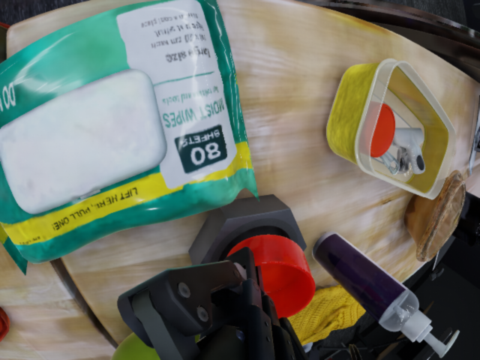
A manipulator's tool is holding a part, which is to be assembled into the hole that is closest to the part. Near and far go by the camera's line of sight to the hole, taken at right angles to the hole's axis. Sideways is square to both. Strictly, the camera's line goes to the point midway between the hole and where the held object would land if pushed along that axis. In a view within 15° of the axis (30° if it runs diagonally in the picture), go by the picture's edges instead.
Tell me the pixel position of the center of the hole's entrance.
(256, 260)
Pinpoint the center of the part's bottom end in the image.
(265, 266)
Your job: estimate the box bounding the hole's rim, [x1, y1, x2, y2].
[217, 225, 291, 289]
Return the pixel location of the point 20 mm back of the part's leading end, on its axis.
(266, 282)
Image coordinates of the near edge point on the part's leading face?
(248, 237)
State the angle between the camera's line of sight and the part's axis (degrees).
43
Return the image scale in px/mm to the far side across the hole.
0.7
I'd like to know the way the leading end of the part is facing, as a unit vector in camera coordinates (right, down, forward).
[0.02, -0.38, 0.93]
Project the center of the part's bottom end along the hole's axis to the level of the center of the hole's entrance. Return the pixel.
(256, 253)
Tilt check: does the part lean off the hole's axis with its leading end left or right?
right
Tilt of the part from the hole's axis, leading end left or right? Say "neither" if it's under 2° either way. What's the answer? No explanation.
right
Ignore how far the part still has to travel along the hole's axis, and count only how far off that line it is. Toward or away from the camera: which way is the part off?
Toward the camera
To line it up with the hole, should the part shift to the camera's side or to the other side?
the other side
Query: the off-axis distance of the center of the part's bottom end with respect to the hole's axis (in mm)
8.8
